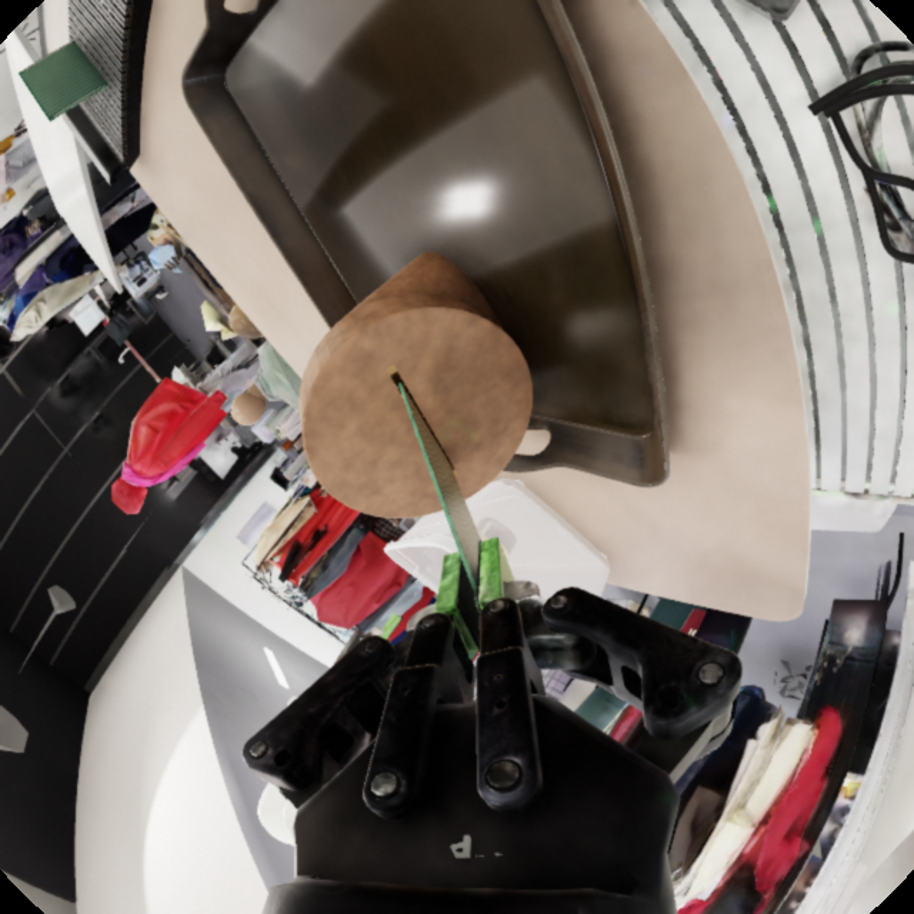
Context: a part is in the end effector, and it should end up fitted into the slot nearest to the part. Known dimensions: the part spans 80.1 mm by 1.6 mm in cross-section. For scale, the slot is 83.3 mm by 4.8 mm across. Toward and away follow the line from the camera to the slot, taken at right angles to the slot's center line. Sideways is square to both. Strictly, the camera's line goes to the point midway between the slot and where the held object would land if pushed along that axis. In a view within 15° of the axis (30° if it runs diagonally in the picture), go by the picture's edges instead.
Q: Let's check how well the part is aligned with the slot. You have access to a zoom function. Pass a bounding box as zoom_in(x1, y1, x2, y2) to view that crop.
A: zoom_in(240, 270, 560, 590)
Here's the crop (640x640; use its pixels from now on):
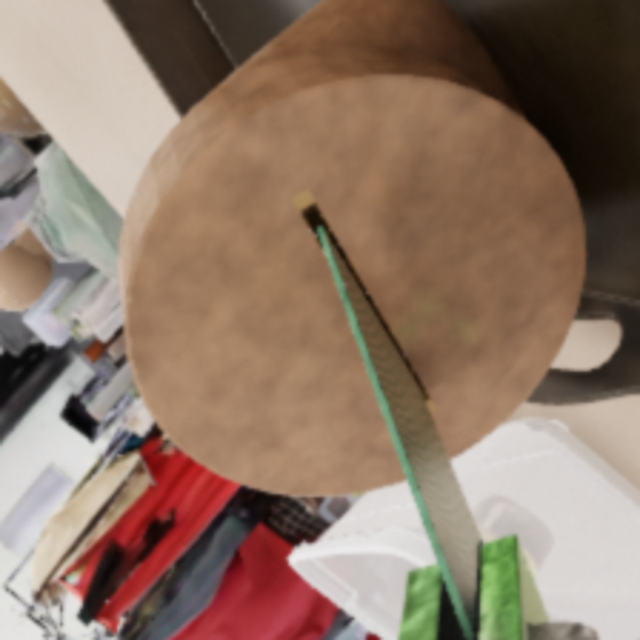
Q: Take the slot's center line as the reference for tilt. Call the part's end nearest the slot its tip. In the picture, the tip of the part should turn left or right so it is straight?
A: left
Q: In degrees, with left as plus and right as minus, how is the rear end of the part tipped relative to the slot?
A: +7°
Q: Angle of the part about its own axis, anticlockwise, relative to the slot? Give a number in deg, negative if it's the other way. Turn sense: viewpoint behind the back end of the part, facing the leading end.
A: -1
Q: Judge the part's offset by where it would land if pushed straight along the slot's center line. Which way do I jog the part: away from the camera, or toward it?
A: away
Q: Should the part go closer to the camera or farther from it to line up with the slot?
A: Farther
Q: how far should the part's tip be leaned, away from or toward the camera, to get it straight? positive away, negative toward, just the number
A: +10°
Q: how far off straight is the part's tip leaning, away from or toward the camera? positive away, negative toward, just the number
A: -10°
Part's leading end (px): (375, 319)
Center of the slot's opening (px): (371, 314)
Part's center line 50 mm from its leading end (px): (427, 454)
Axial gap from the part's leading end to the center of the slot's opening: 7 mm
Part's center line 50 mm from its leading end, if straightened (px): (436, 423)
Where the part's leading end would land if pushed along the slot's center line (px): (367, 306)
